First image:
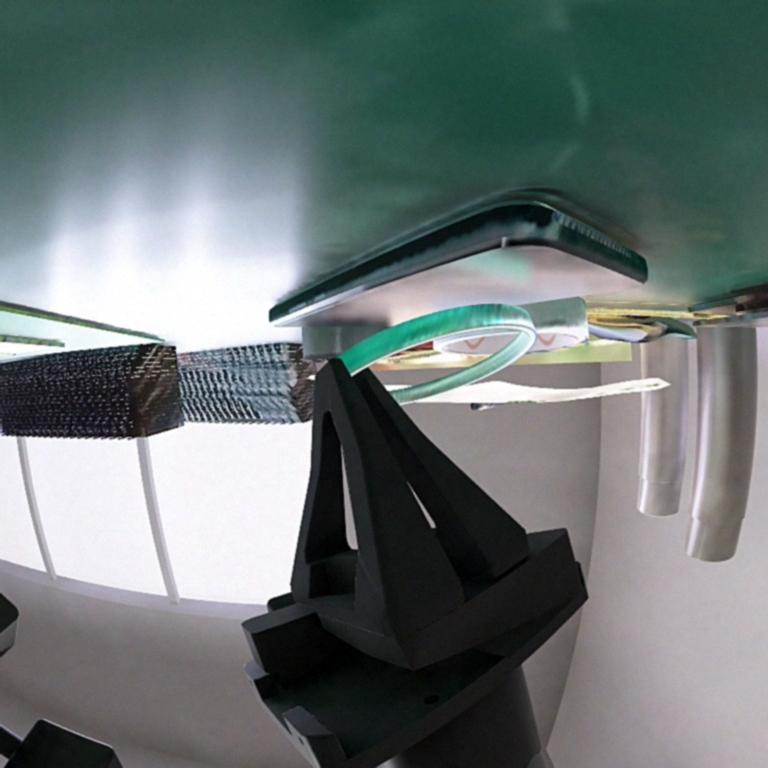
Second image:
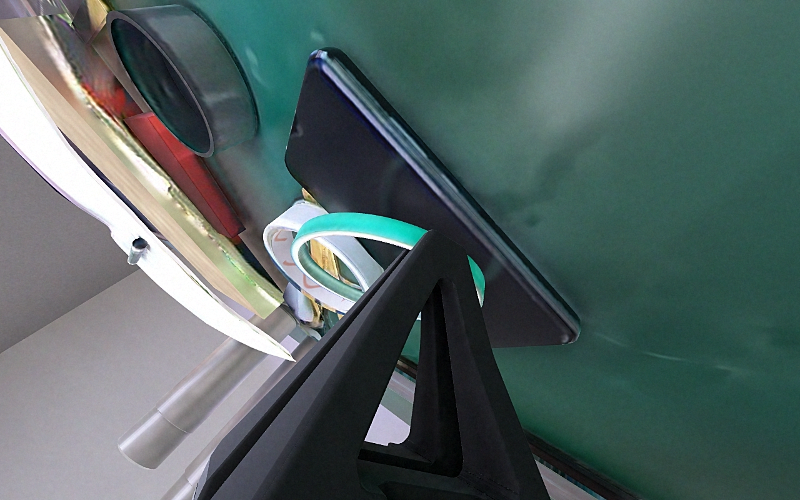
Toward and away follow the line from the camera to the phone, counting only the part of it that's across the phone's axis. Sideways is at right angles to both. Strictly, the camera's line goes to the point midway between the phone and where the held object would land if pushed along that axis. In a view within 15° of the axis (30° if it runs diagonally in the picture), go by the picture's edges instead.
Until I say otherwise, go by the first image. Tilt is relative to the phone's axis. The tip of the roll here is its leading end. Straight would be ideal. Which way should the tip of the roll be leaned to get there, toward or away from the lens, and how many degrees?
Toward the lens, 17°
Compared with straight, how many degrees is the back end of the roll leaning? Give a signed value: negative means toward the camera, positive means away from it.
-17°
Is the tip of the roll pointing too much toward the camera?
No
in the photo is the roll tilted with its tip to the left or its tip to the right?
left
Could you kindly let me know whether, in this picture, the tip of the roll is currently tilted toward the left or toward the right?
The tip is tilted toward the left.
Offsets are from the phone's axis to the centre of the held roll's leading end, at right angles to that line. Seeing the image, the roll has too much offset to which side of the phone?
The right
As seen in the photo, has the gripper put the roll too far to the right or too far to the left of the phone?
It has put it too far to the right.
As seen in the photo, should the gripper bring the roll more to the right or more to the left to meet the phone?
It should bring it more to the left.
